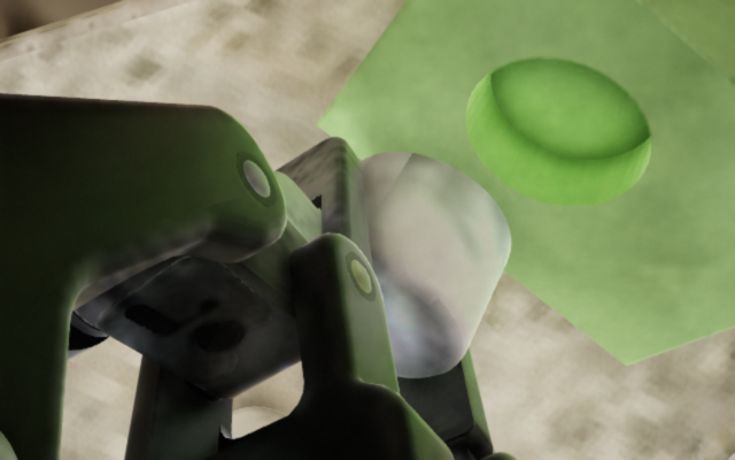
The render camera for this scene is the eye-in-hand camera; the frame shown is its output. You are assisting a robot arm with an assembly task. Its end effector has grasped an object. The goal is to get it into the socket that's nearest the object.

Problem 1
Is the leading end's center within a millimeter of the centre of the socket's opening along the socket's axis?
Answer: no
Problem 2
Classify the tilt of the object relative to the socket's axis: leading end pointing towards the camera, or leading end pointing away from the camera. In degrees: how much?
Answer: 1° away
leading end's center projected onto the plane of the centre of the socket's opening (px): [469, 143]
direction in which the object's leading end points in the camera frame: [0.43, -0.69, 0.59]
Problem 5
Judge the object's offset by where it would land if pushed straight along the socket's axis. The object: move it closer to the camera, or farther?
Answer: Closer
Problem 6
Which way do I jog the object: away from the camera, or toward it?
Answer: toward
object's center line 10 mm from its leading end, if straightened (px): [401, 264]
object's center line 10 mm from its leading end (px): [401, 263]
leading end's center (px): [424, 222]
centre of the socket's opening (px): [553, 137]
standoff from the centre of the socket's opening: 22 mm
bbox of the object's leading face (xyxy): [344, 151, 510, 284]
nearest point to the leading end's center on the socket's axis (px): [514, 221]
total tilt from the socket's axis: 1°
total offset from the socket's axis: 17 mm
